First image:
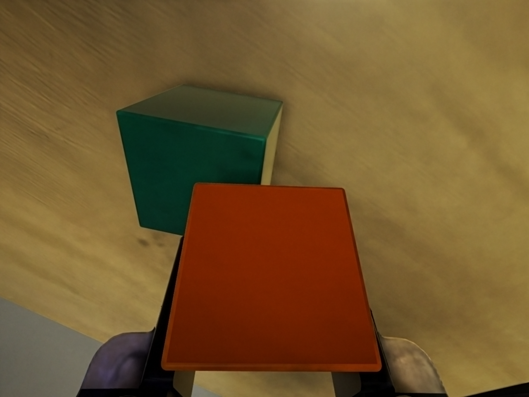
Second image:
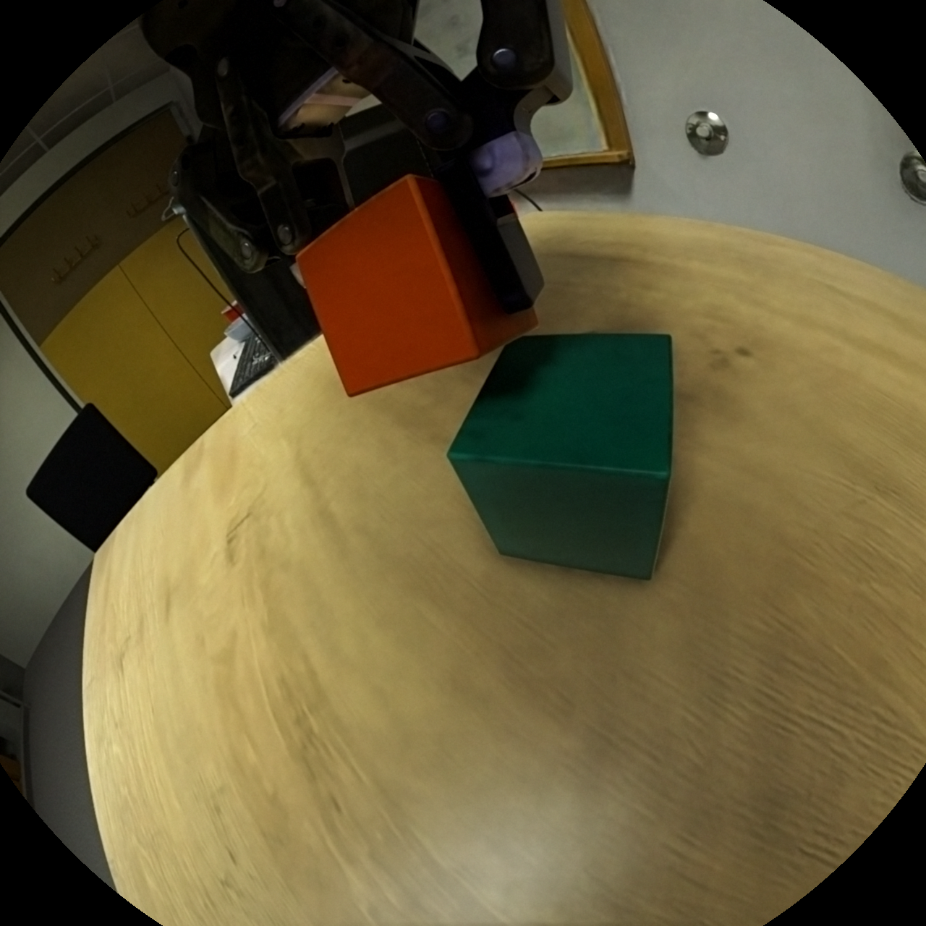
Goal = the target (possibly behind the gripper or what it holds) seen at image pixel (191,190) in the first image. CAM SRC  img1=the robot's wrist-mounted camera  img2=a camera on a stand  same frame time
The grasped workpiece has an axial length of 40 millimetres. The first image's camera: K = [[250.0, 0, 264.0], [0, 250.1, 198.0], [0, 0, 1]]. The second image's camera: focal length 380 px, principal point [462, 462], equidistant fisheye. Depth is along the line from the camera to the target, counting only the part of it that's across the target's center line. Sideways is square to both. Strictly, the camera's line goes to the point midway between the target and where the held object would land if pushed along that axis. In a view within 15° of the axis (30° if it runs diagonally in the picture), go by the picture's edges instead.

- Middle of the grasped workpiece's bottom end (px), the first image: [266, 219]
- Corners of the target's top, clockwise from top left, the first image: [113, 109], [266, 137], [251, 252], [138, 228]
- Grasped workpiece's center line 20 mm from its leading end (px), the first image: [266, 283]
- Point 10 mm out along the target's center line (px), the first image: [179, 206]
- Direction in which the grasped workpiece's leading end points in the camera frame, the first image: [0.01, -0.84, 0.55]
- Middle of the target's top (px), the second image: [571, 385]
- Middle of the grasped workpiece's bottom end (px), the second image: [448, 358]
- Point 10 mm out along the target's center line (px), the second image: [564, 351]
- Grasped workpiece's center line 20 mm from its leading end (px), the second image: [421, 286]
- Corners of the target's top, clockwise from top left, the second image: [507, 334], [672, 331], [672, 476], [442, 455]
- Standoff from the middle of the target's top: 10.9 mm
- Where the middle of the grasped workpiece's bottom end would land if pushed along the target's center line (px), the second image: [462, 390]
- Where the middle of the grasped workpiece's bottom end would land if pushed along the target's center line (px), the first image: [270, 200]
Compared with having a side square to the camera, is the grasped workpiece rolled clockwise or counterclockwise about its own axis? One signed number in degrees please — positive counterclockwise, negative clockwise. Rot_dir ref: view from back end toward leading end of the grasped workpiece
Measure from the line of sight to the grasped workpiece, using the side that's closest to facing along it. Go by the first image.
-3
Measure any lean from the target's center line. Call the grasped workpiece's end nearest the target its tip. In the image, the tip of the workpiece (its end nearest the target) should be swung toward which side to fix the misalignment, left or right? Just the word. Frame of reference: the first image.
right
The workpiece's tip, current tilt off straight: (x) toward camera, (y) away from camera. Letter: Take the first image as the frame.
x
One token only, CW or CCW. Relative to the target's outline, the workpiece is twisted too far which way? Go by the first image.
CCW
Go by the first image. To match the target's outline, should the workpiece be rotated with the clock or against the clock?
with
